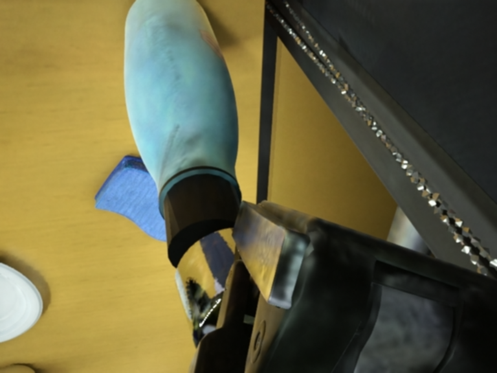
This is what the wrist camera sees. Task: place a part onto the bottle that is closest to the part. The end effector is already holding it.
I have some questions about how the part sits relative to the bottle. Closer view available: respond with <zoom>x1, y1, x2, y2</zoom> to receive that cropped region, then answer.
<zoom>110, 180, 300, 370</zoom>
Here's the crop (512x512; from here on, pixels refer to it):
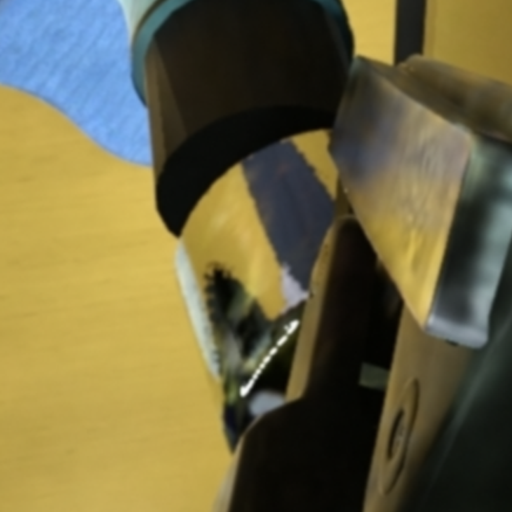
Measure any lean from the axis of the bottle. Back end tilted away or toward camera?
toward
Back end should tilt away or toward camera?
away
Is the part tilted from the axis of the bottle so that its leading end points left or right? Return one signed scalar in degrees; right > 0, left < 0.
-9
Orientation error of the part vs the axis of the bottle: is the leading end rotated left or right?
left
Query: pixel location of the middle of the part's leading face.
(310,244)
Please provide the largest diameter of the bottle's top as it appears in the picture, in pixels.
226
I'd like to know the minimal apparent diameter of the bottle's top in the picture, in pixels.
153
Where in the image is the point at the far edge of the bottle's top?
(284,259)
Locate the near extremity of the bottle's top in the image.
(251,107)
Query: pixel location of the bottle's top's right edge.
(379,163)
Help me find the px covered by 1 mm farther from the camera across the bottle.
4.6
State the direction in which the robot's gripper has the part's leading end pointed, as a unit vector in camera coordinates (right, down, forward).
[-0.35, -0.47, 0.81]
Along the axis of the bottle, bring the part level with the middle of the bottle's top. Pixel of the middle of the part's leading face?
(296,179)
